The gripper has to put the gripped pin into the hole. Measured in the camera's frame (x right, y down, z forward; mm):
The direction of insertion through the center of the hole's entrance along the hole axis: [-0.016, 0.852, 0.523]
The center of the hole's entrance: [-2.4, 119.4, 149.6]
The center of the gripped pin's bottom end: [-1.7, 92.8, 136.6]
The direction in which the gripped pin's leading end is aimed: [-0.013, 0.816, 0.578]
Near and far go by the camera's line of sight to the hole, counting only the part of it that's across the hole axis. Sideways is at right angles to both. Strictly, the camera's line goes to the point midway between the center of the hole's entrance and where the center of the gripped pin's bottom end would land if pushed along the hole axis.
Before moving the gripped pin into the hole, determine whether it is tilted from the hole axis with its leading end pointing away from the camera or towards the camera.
away
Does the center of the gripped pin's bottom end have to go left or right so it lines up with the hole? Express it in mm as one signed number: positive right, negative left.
-0.2
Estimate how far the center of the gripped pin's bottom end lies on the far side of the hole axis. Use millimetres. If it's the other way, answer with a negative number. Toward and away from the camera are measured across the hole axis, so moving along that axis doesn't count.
2.8
